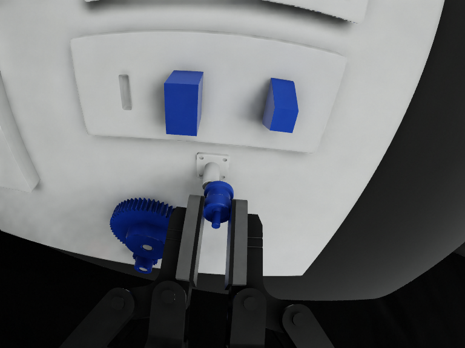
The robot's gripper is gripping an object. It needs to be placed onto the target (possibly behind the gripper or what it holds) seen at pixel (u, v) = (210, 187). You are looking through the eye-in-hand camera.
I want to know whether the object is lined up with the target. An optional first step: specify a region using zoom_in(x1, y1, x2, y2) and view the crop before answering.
zoom_in(180, 140, 280, 240)
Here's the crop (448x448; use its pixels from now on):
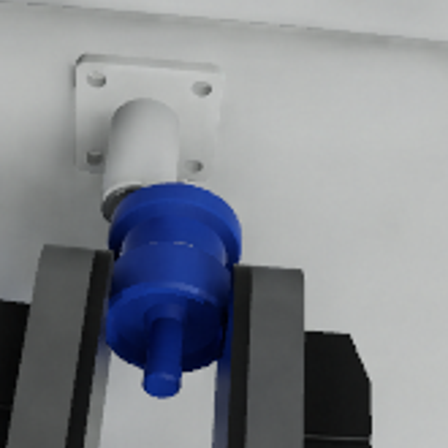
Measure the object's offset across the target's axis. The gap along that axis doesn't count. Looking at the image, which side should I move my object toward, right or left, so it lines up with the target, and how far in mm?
Left, 4.4 mm
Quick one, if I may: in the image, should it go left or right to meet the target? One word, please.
left
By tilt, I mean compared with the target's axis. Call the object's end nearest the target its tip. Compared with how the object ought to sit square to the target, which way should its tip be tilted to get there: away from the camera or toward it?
Toward it
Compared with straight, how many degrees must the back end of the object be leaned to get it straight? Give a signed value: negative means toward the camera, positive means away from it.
+4.7°
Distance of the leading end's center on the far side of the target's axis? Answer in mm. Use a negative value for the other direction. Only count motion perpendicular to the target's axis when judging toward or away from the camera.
0.1
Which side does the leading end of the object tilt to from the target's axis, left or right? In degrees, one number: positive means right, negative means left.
1.3
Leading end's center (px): (175, 231)
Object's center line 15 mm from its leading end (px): (166, 330)
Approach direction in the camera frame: [0.00, -0.67, 0.75]
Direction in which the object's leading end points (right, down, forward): [0.02, -0.60, 0.80]
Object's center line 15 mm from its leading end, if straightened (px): (169, 339)
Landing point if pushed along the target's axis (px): (176, 214)
